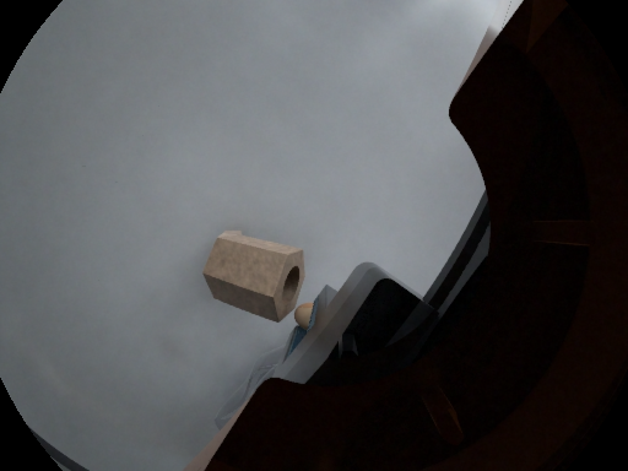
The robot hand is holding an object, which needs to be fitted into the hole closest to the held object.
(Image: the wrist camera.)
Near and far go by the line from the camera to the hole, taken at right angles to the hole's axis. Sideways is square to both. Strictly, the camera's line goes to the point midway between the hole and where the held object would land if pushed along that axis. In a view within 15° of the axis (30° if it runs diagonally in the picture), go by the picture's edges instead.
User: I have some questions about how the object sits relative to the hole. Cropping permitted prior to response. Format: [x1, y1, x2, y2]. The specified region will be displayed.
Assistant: [200, 230, 360, 390]
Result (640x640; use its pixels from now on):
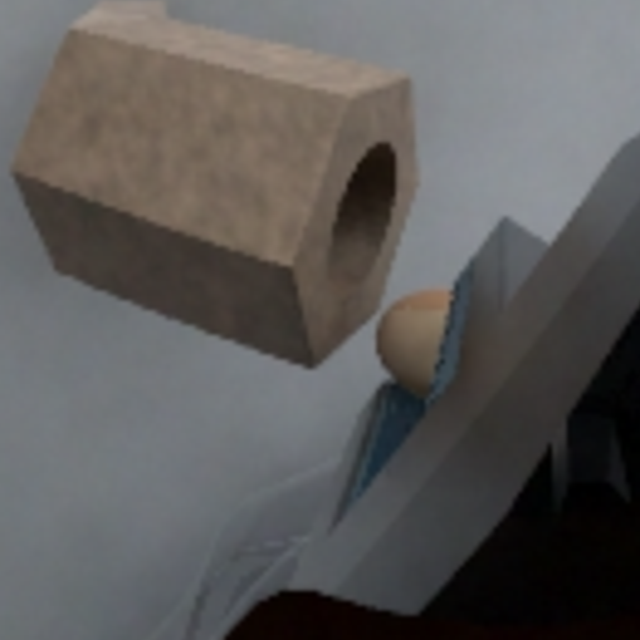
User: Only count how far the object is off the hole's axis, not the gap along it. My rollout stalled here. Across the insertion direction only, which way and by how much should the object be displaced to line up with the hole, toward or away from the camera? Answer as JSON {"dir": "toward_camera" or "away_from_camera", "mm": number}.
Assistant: {"dir": "toward_camera", "mm": 6.2}
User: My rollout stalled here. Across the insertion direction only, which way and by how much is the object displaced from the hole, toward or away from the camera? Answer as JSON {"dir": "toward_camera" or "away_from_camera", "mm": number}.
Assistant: {"dir": "away_from_camera", "mm": 6.2}
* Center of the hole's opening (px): [364, 218]
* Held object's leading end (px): [379, 325]
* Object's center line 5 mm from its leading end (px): [420, 337]
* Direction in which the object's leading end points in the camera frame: [-0.93, -0.18, 0.33]
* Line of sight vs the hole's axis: 70°
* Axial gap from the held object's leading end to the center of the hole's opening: 3.0 mm
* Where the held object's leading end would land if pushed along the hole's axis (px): [355, 317]
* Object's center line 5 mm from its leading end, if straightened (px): [421, 337]
